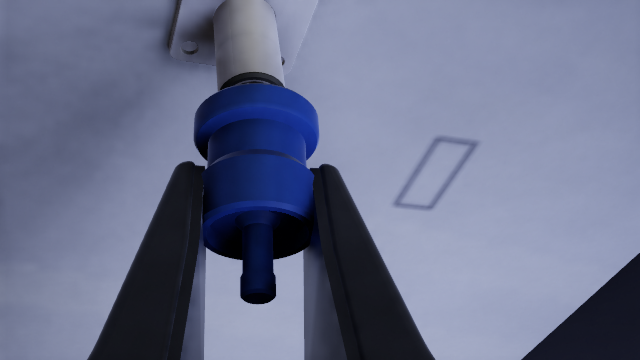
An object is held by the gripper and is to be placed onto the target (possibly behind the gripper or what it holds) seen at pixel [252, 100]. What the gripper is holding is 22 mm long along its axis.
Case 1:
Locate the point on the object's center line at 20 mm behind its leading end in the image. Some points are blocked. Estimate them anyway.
(258,282)
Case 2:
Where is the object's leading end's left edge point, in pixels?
(194,121)
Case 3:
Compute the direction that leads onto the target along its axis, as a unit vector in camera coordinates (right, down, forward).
[-0.13, -0.77, 0.62]
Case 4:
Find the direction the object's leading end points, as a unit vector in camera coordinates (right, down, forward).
[-0.05, -0.85, 0.53]
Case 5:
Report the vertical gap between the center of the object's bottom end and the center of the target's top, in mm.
6.4 mm
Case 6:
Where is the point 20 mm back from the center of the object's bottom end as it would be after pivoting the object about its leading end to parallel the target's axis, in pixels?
(272,269)
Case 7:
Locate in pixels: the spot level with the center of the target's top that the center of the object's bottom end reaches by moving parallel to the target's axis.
(252,80)
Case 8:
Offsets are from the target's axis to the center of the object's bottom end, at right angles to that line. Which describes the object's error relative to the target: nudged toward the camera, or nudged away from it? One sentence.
It's nudged toward the camera.
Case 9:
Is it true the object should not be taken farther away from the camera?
No
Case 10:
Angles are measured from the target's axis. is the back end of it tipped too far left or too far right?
left
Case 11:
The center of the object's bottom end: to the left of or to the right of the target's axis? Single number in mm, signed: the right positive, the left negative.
+0.2
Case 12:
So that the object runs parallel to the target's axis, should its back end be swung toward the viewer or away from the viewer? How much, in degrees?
toward, 7 deg
